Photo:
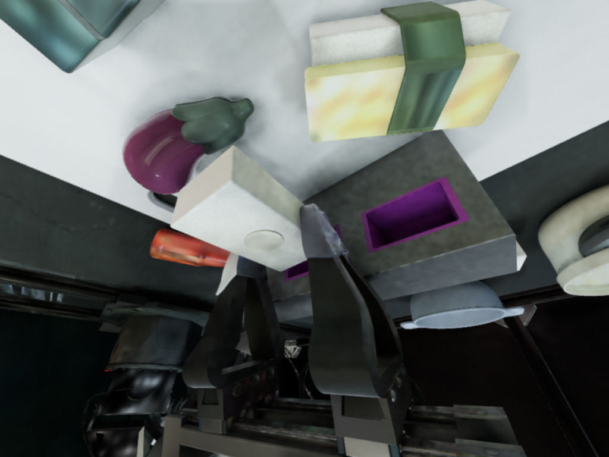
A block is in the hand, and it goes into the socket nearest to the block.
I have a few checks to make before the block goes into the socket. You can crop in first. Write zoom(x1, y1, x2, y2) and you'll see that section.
zoom(150, 130, 380, 360)
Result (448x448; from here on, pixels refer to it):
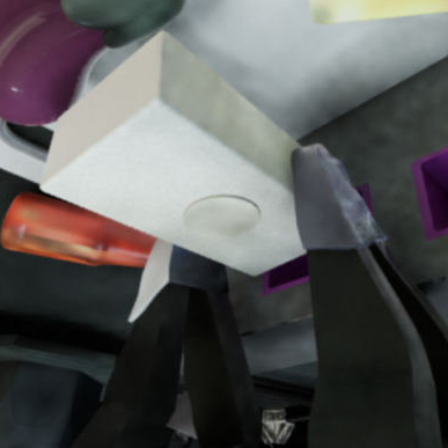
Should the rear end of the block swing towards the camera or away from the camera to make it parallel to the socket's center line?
Away
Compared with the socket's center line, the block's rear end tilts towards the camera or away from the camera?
Towards
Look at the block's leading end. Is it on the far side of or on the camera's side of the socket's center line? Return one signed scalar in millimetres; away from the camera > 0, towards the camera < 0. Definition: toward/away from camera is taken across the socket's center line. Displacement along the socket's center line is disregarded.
-1.5
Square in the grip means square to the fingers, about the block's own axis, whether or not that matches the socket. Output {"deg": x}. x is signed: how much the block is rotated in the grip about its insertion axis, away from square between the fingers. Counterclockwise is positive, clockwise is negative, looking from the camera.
{"deg": 6}
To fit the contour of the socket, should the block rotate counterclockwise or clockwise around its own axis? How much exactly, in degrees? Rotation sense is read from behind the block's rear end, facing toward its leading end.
6° clockwise
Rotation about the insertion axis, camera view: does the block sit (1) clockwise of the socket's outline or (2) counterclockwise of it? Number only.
2
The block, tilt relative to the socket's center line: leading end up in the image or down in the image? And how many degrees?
1° up
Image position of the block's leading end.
[296, 227]
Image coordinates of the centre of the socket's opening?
[314, 240]
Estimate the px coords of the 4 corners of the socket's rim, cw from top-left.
[271, 228], [361, 189], [368, 255], [268, 289]
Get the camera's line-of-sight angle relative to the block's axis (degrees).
42
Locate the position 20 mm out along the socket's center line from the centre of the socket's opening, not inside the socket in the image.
[276, 216]
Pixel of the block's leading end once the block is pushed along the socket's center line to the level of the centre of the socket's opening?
[317, 241]
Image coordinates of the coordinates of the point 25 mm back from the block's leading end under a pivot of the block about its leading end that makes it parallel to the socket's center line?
[242, 192]
